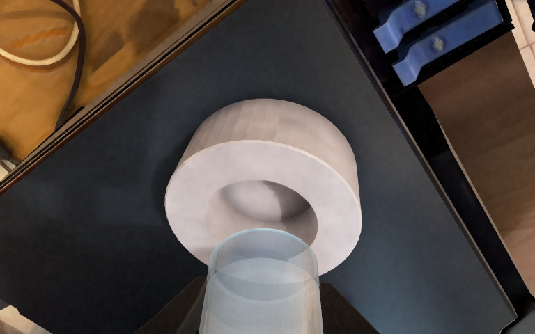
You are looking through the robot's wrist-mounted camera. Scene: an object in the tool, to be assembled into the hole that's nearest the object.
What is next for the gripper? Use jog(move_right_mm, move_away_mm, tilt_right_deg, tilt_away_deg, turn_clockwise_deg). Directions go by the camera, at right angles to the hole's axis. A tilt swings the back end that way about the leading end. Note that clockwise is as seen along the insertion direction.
jog(-3.6, -7.2, -6, 5, 0)
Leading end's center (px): (263, 268)
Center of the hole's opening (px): (260, 223)
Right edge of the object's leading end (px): (317, 274)
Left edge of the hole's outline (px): (204, 213)
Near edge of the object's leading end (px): (270, 227)
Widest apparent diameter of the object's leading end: 109 px
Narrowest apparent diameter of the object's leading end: 76 px
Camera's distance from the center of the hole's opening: 13.0 cm
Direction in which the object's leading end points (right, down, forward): [0.02, -0.54, 0.84]
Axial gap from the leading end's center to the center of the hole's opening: 12.2 mm
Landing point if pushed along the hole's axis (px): (268, 240)
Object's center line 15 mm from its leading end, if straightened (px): (256, 309)
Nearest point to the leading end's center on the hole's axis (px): (255, 251)
